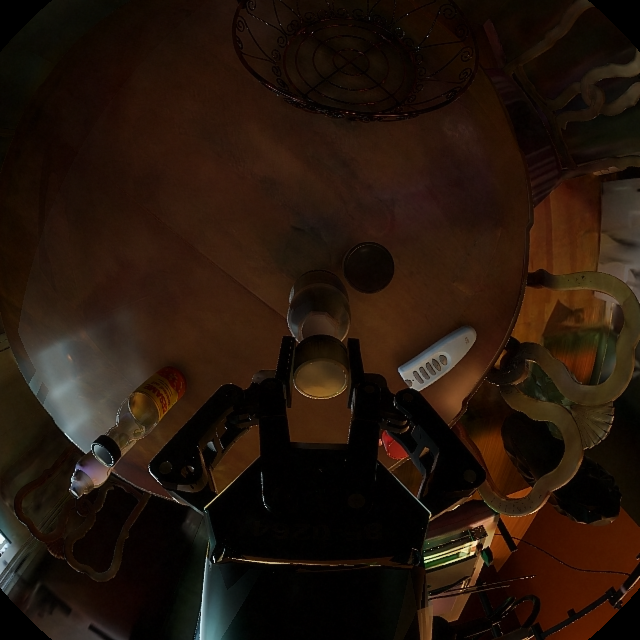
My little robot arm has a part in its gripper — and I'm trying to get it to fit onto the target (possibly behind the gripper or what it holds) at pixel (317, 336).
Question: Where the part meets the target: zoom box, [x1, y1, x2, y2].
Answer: [240, 300, 370, 430]
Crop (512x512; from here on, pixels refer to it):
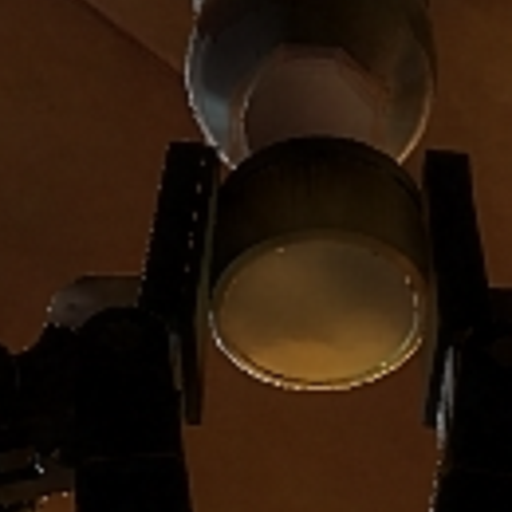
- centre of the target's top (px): (306, 143)
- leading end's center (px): (318, 224)
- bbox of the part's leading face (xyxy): [211, 136, 424, 302]
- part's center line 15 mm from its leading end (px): (319, 291)
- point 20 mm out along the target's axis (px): (305, 183)
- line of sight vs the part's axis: 40°
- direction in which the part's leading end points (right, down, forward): [-0.01, -0.54, 0.84]
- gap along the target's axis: 17.5 mm
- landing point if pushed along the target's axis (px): (318, 186)
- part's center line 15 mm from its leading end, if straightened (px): (318, 262)
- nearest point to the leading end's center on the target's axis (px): (305, 178)

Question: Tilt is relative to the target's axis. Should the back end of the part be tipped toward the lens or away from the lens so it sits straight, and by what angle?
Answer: Toward the lens, 19°

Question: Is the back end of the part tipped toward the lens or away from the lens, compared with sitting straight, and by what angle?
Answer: Away from the lens, 19°

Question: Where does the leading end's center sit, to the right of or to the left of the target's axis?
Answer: right

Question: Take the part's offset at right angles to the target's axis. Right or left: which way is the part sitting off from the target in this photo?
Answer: right

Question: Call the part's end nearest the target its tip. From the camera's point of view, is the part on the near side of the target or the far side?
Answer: The far side.

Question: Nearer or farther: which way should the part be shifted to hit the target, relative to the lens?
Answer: Nearer
